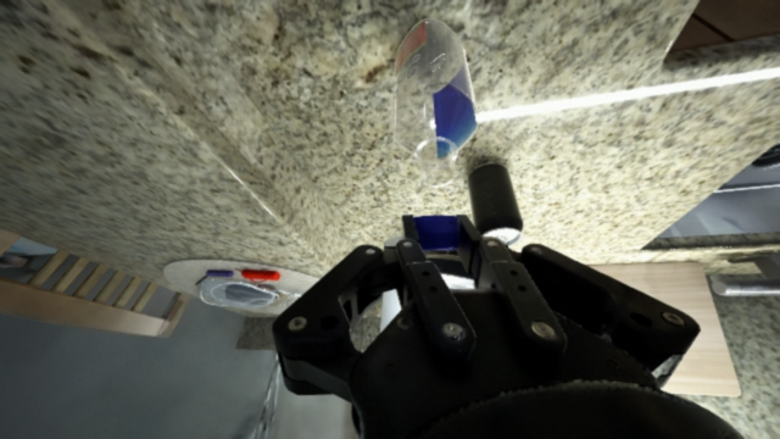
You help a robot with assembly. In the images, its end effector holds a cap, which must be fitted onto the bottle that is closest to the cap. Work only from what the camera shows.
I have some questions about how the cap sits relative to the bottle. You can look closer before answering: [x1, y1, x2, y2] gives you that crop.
[370, 110, 510, 250]
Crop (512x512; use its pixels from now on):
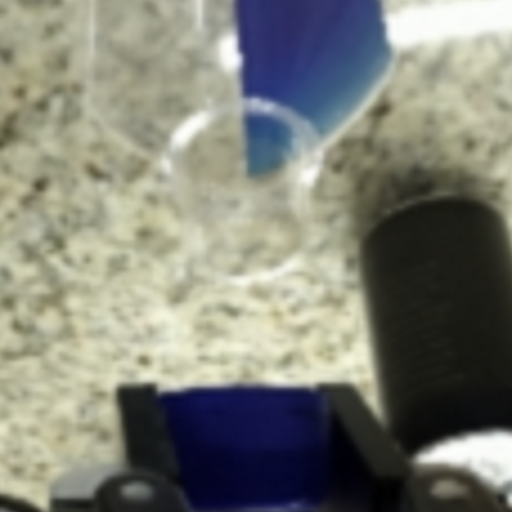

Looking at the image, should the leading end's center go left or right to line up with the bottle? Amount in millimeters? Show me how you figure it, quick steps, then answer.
Leading end at (237, 396), bottle at (246, 239)
Gap along the axis ≈ 37.6 mm
Pushed straight on, it lands at (228, 235)
Its miss has a component of 17.5 px left
Scale that way ≈ 5.26 px/mm
Offset = 17.5 / 5.26 = 3.3 mm
Final answer: Right, 3.3 mm

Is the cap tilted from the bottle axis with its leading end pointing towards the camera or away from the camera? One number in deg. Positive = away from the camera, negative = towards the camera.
-26

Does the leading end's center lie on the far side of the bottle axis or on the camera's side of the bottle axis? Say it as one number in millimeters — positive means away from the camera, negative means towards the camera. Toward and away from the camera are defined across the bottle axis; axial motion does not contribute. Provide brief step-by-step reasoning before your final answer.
Leading end at (237, 396), bottle at (246, 239)
Gap along the axis ≈ 37.6 mm
Pushed straight on, it lands at (228, 235)
Its miss has a component of 5.8 px towards the camera
Scale that way ≈ 3.53 px/mm
Offset = 5.8 / 3.53 = 1.6 mm
Final answer: -1.6
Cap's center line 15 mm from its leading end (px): (239, 483)
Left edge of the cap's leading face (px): (150, 398)
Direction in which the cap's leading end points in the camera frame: [0.00, -0.99, 0.12]
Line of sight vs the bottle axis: 47°
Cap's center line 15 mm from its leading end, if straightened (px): (242, 472)
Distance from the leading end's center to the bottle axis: 3.7 mm
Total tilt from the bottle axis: 26°
